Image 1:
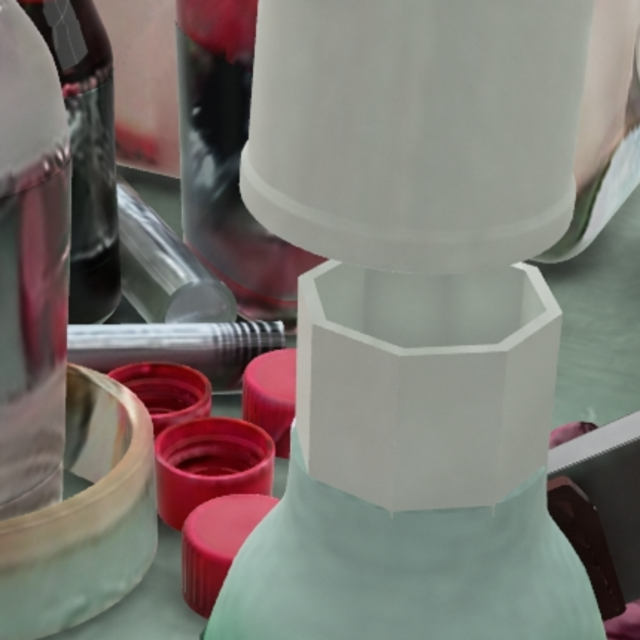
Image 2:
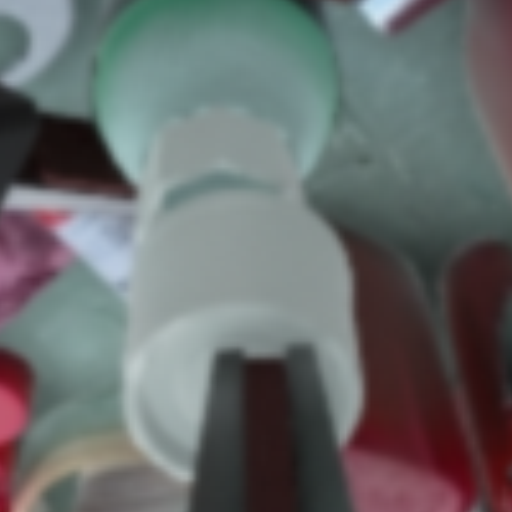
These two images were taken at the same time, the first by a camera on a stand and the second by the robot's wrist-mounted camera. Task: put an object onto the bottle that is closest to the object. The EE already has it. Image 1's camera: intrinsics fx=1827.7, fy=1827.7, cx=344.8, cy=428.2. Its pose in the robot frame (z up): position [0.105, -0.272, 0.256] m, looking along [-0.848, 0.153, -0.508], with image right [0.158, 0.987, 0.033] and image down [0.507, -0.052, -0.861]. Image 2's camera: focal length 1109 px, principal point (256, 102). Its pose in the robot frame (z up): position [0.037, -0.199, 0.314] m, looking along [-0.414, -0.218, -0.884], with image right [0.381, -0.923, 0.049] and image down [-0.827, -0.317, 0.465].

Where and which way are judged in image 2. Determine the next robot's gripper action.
Tilt the object's back end 3° away from the viewer, pivoting on its leading end. Shift the object 2 mm to the left and 2 mm toward the viewer. Then push it straight on.
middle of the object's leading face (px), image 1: (404, 207)
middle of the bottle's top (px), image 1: (429, 294)
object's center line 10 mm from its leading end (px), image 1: (415, 107)
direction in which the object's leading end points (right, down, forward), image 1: [-0.08, 0.85, 0.53]
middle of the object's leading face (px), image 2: (240, 280)
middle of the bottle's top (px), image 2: (222, 235)
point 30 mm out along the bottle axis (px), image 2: (227, 373)
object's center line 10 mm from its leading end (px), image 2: (241, 322)
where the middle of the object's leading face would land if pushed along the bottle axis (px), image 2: (237, 243)
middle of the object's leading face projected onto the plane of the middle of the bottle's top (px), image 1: (400, 293)
